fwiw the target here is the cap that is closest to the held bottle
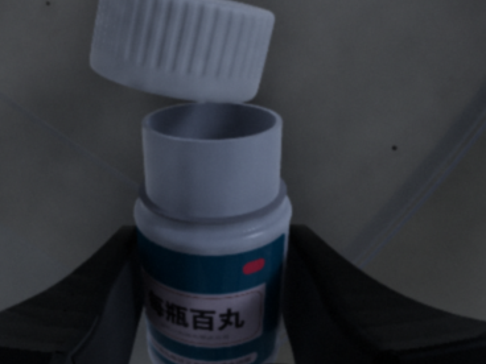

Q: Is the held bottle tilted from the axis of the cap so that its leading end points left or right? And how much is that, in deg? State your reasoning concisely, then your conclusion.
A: Leading end at (211, 118)
50 mm back along its center line: (213, 299)
If it were straight, that would be at (170, 295)
The difference has a component of 42.3 px right
At about 3.74 px/mm, that's 42.3 / 3.74 = 11.3 mm
Its rear end leans asin(11.3 / 50) = 13° that way, so its leading end points left
Answer: Left, 13°
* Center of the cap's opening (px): (173, 76)
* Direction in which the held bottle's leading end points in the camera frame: [-0.02, -0.95, -0.33]
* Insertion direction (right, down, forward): [0.20, -0.92, -0.33]
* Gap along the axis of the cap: 8.0 mm
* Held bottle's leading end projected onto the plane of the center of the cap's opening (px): (219, 84)
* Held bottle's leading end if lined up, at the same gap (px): (166, 111)
